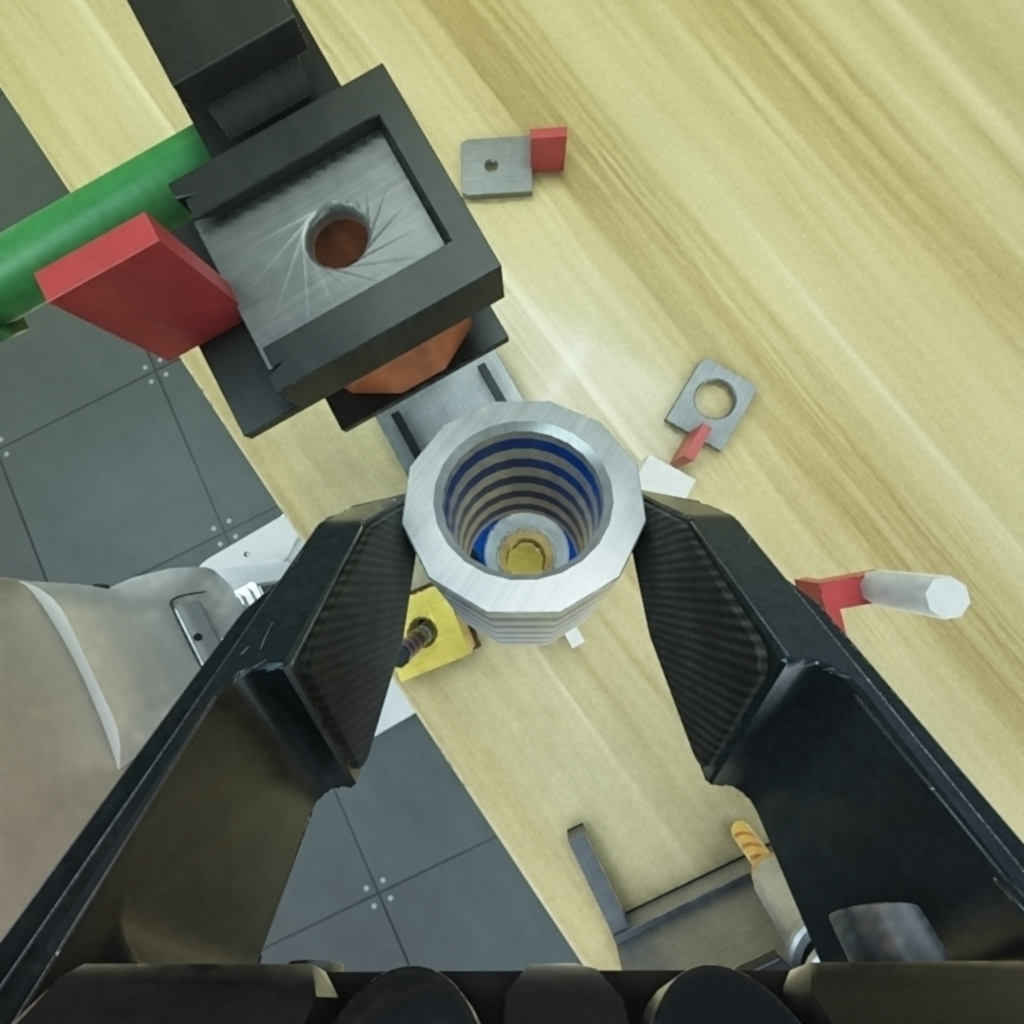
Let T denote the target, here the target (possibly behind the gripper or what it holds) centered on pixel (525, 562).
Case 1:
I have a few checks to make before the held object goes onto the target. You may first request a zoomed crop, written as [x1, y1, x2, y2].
[380, 380, 660, 660]
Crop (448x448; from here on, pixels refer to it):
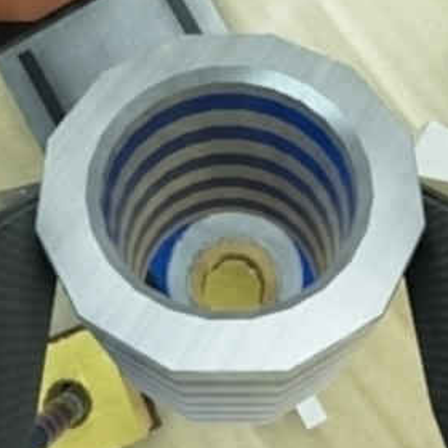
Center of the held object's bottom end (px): [229, 293]
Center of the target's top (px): [232, 291]
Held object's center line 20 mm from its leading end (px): [229, 253]
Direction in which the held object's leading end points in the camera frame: [0.03, 0.43, 0.90]
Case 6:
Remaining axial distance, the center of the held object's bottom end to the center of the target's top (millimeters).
Can't tell exactly when looking along the axis: probably 4 to 18 mm. A look from the side would settle it.
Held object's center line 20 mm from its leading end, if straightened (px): [227, 302]
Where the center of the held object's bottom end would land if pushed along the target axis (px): [230, 289]
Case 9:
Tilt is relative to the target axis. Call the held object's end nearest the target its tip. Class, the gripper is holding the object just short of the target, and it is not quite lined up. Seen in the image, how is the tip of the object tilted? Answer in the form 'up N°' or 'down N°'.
down 22°
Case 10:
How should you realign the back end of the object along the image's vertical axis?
Tilt it down
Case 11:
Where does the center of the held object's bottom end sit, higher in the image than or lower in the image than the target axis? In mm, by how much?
0 mm
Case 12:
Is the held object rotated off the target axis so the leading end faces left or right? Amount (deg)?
1 degree left
